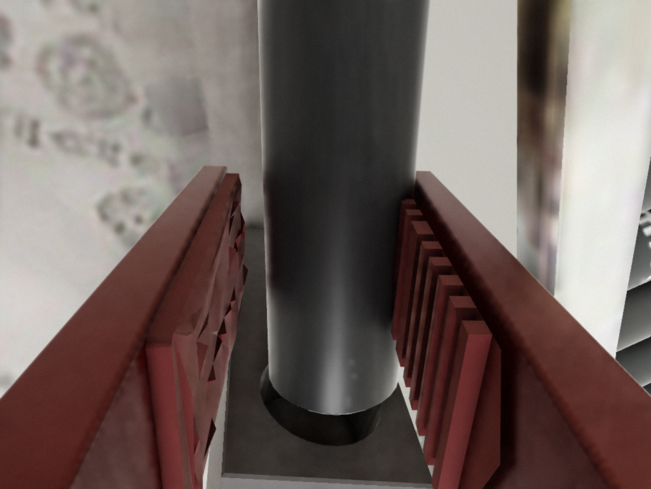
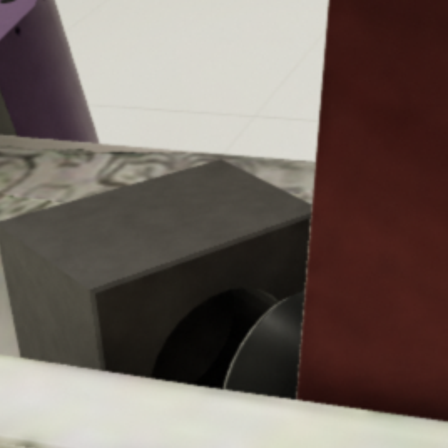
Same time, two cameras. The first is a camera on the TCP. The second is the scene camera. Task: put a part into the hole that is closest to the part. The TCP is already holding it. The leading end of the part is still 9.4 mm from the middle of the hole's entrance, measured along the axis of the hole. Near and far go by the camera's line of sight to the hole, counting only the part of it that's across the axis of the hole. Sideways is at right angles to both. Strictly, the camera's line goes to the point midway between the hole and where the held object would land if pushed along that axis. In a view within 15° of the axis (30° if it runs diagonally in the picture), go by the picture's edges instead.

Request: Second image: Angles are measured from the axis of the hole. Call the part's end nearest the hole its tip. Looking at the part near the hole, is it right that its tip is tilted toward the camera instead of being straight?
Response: Yes
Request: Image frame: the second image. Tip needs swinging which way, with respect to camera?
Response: Away from the camera.
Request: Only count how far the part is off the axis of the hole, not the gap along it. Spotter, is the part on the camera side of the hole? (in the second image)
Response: Yes
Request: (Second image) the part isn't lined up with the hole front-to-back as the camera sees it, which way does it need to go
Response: back, away from the camera
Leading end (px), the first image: x=333, y=376
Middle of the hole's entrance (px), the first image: x=321, y=392
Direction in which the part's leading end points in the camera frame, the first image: [-0.02, 0.93, 0.36]
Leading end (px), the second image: x=270, y=362
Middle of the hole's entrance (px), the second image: x=225, y=368
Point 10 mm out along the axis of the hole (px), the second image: x=269, y=398
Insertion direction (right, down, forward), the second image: [-0.73, -0.41, 0.55]
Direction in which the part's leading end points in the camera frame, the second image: [-0.84, -0.44, 0.31]
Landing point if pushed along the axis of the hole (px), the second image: x=228, y=335
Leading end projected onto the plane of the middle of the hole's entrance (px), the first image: x=320, y=413
